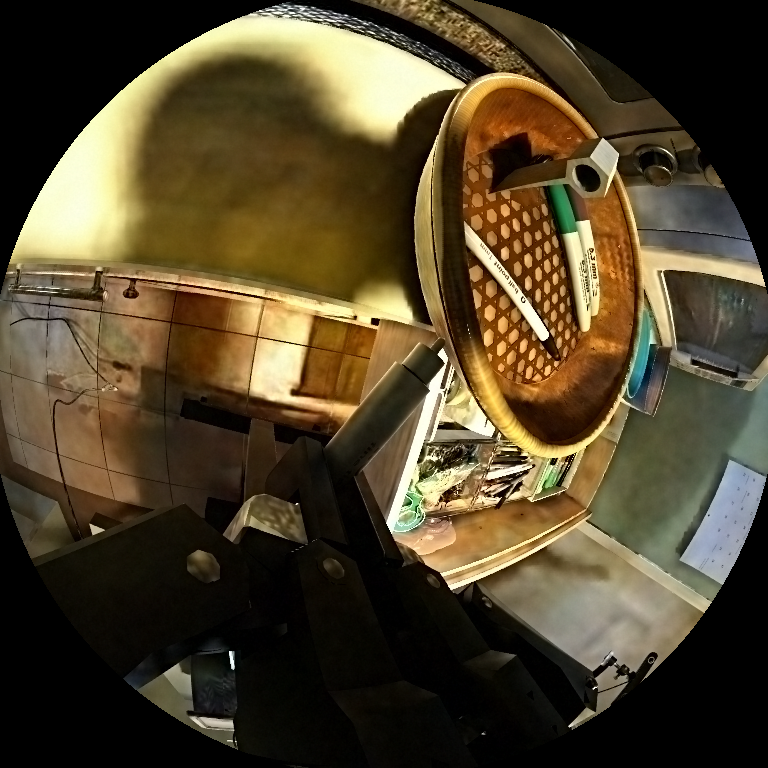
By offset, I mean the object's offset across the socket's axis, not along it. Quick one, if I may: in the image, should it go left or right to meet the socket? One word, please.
right

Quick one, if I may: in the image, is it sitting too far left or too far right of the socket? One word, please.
left

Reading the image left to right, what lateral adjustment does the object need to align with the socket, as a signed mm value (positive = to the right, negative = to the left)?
+6.5 mm

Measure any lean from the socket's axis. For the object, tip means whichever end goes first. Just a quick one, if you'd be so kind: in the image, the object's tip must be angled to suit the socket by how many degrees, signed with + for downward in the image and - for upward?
+5°

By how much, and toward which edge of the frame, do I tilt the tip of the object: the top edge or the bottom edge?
5° toward the bottom edge
